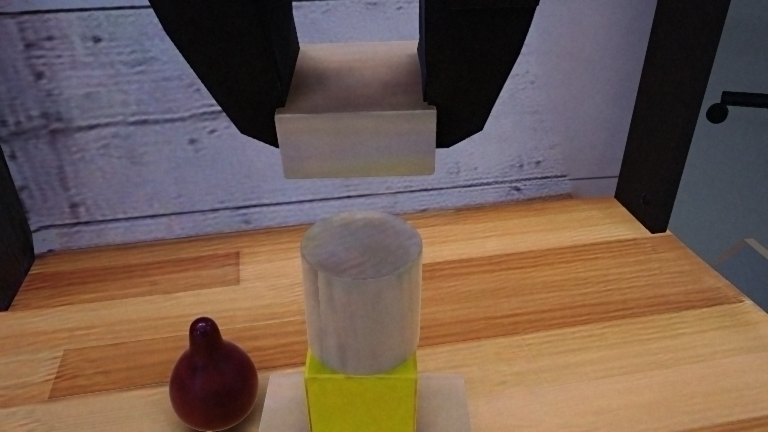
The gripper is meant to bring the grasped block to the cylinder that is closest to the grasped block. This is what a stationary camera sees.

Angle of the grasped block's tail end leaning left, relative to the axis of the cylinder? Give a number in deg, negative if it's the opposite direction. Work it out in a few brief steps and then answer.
Leading end at (361, 136)
10 mm back along its center line: (358, 95)
If it were straight, that would be at (360, 91)
The difference has a component of 1.9 px left
At about 4.93 px/mm, that's 1.9 / 4.93 = 0.4 mm
Its tail end leans asin(0.4 / 10) = 2° that way, so its leading end points right
Answer: 2
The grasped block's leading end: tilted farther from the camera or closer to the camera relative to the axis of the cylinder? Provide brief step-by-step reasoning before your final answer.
Leading end at (361, 136)
10 mm back along its center line: (358, 95)
If it were straight, that would be at (360, 91)
The difference has a component of 2.5 px closer to the camera
At about 1.75 px/mm, that's 2.5 / 1.75 = 1.4 mm
Its tail end leans asin(1.4 / 10) = 8° that way, so its leading end points farther from the camera
Answer: Farther
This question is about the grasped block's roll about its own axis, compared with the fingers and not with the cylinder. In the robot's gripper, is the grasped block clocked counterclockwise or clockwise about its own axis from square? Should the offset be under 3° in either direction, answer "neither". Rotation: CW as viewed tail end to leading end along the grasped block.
neither
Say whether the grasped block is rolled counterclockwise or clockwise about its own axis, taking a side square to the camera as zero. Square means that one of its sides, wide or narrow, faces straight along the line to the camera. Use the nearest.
Clockwise
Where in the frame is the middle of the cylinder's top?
(361, 241)
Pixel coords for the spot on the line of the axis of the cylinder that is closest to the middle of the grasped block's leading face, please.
(358, 133)
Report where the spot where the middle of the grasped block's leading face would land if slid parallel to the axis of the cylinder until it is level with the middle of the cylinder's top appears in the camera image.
(363, 245)
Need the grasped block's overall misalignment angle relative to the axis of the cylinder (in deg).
9°
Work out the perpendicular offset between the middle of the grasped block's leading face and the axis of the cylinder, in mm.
2.1 mm
